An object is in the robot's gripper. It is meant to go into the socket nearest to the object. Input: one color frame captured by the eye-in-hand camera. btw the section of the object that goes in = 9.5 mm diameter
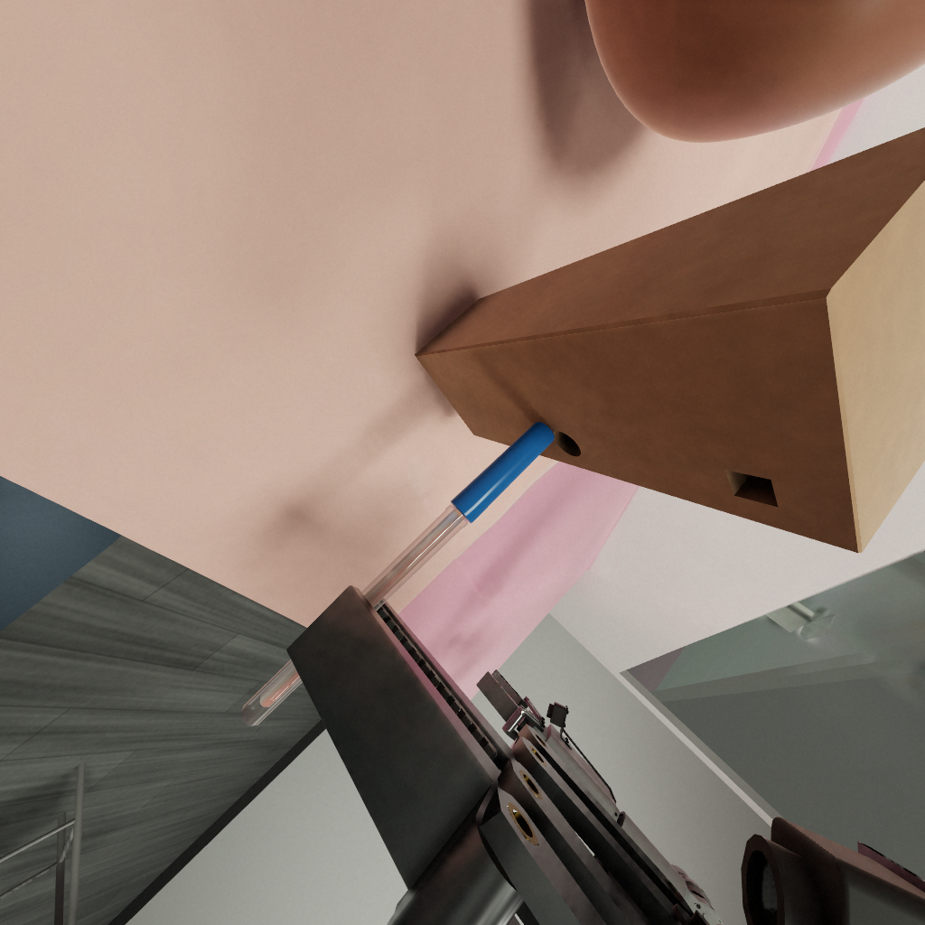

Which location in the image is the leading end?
(545, 430)
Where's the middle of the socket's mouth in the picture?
(566, 444)
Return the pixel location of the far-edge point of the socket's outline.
(561, 448)
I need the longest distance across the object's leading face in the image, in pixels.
26 px
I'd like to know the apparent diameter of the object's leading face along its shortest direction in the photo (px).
10 px
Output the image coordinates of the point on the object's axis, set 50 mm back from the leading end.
(440, 532)
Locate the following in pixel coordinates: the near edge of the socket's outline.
(572, 439)
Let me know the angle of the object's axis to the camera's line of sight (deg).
67.2°
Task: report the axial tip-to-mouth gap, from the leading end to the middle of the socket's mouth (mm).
0.2 mm
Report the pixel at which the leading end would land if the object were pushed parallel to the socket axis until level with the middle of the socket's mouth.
(546, 429)
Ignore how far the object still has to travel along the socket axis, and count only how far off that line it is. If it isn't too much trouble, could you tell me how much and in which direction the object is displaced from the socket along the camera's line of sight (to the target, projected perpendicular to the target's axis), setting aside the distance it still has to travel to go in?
2.7 mm away from the camera
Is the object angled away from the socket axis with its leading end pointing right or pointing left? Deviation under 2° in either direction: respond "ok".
ok
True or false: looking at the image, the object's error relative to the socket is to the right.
False
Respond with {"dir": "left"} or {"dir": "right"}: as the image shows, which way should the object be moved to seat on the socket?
{"dir": "right"}
